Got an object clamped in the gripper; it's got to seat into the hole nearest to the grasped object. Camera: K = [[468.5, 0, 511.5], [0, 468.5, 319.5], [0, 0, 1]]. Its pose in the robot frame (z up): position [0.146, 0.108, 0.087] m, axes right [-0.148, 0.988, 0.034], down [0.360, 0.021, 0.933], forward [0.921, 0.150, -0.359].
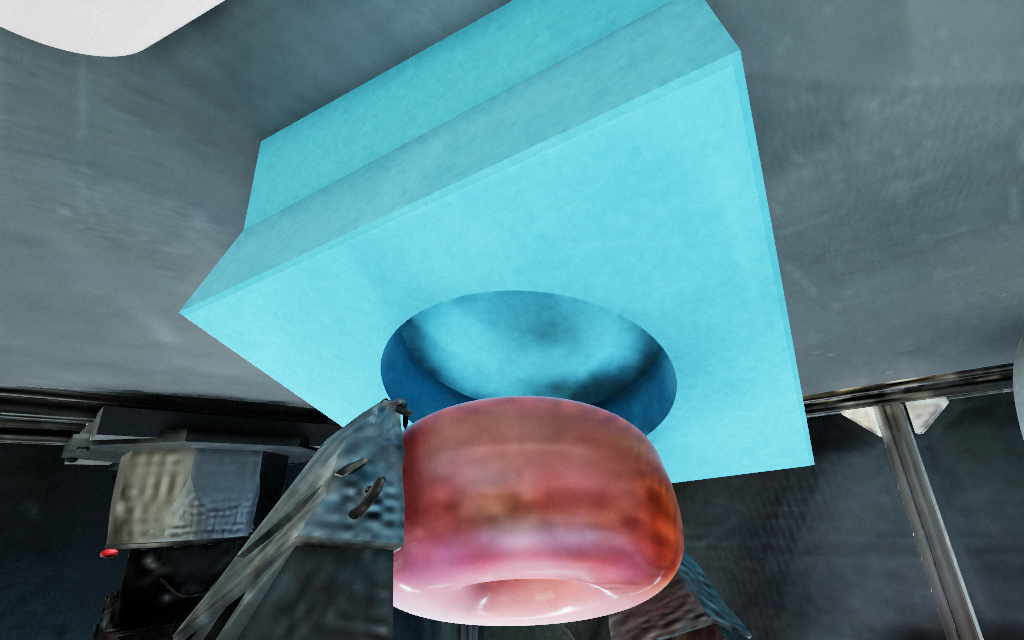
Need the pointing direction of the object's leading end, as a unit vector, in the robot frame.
[0.36, 0.06, -0.93]

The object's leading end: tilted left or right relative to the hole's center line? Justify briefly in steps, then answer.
Leading end at (517, 458)
20 mm back along its center line: (520, 561)
If it were straight, that would be at (508, 560)
The difference has a component of 12.3 px right
At about 5.52 px/mm, that's 12.3 / 5.52 = 2.2 mm
Its back end leans asin(2.2 / 20) = 6° that way, so its leading end points left
Final answer: Left

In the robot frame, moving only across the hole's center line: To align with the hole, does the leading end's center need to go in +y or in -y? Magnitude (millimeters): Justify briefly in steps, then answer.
Move right ≈ 0.6 mm, along [-0.15, 0.98, 0.13]
Move away from the camera ≈ -6.8 mm, along [0.93, 0.10, 0.37]
y: 0.6 × 0.98 + -6.8 × 0.1 = -0.1 mm
Final answer: 0.1 mm -y

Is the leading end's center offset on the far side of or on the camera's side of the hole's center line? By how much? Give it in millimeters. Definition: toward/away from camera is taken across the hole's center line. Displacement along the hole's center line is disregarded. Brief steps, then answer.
Leading end at (517, 458), hole at (525, 395)
Gap along the axis ≈ 11.1 mm
Pushed straight in, it lands at (521, 412)
Its miss has a component of 16.8 px away from the camera
Scale that way ≈ 2.48 px/mm
Offset = 16.8 / 2.48 = 6.8 mm
Final answer: 6.8 mm to the far side

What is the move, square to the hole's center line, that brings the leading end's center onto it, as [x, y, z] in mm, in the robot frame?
[-6.4, -0.1, -2.4]

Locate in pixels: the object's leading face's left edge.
(394, 459)

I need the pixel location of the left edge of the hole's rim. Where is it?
(382, 382)

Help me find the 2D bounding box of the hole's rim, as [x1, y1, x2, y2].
[380, 290, 677, 462]

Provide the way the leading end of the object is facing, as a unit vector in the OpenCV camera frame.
[-0.02, -0.74, 0.68]

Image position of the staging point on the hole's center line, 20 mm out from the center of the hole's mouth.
(517, 485)

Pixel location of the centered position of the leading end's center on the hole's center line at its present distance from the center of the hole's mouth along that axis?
(521, 442)
